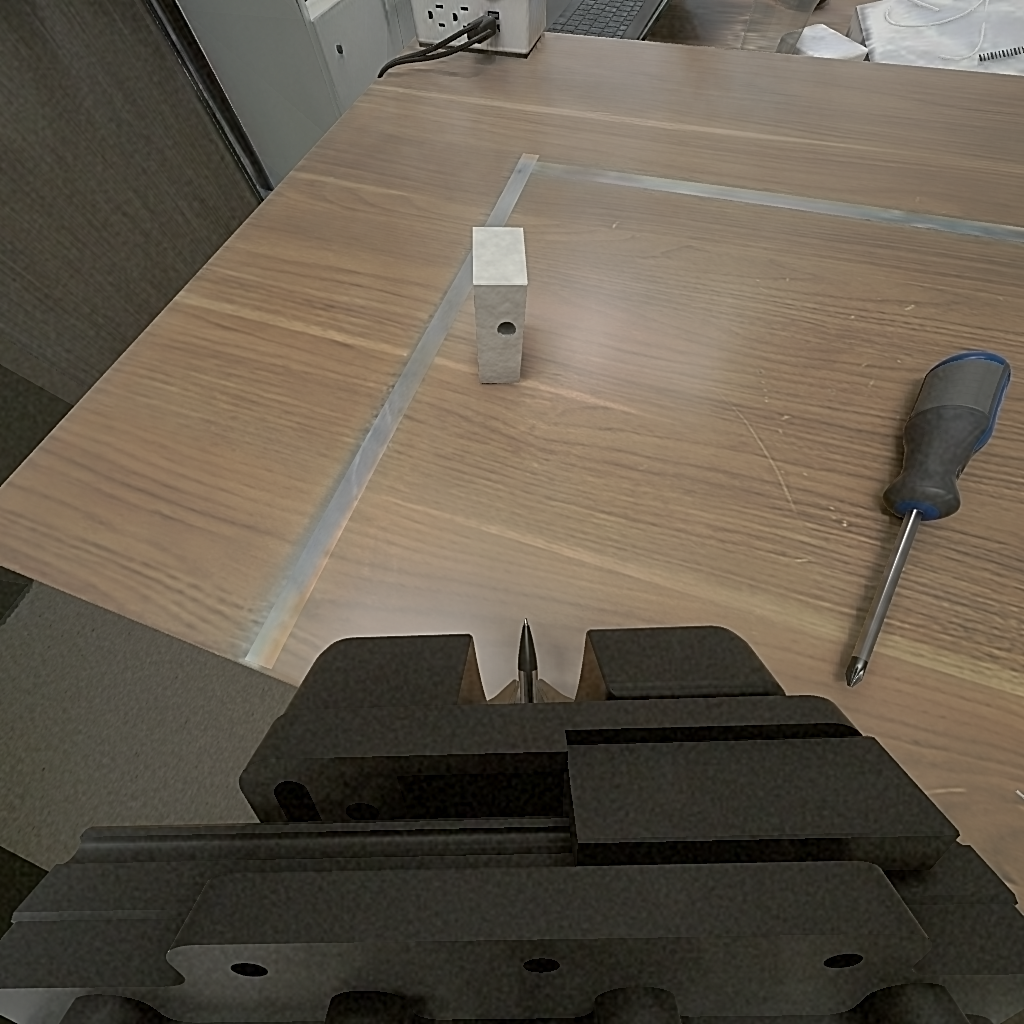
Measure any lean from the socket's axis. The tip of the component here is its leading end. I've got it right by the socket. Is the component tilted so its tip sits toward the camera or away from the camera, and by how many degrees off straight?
Tip toward the camera, 16°

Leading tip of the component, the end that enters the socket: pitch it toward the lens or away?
Away

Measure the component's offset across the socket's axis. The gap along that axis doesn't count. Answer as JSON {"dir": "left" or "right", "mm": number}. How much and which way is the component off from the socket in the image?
{"dir": "right", "mm": 1.9}

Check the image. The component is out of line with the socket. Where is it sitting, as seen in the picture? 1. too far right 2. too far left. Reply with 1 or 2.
1

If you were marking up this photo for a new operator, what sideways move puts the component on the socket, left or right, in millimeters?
Left, 1.9 mm

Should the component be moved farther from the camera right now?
Yes

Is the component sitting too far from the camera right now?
No

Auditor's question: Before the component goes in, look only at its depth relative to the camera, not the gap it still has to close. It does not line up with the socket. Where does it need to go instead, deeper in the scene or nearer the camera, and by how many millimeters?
Deeper in the scene, 2.6 mm
